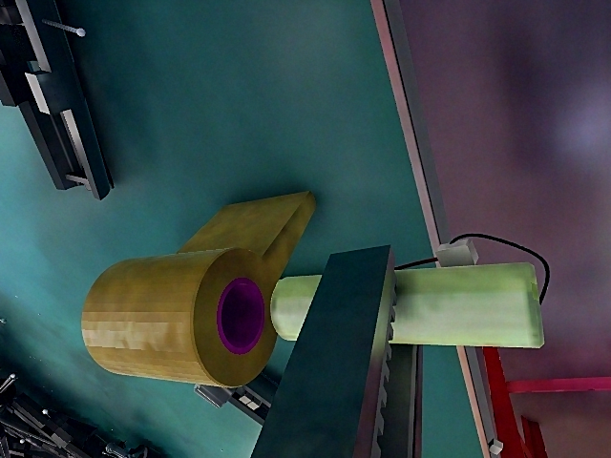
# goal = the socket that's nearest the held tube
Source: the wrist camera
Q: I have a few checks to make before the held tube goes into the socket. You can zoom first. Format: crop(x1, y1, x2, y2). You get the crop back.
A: crop(100, 78, 480, 458)
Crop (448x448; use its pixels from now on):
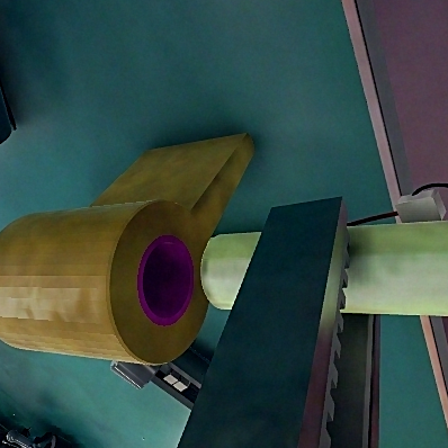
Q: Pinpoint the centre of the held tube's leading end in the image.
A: (217, 271)
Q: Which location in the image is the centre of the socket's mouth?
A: (168, 279)
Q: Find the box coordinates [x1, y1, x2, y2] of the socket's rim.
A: [142, 241, 190, 318]
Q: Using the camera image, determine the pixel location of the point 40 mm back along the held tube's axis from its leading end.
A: (431, 267)
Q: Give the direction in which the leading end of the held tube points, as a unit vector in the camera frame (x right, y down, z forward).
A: [-0.87, 0.11, 0.48]
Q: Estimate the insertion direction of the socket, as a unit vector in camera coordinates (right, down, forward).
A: [-0.87, 0.10, 0.49]
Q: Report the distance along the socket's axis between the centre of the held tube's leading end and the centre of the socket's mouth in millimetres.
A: 10.1 mm
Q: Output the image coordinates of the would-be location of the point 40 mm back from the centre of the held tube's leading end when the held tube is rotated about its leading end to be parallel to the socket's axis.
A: (431, 270)
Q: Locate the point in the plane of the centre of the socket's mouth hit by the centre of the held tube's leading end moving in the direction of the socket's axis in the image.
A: (177, 271)
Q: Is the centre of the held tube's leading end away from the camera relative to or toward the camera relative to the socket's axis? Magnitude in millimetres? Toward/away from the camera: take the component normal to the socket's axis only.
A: away, 3.0 mm
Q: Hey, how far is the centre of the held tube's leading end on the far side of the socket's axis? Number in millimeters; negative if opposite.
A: 3.0
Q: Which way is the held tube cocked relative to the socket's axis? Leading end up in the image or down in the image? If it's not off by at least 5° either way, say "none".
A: none
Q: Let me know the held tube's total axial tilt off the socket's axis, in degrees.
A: 1°
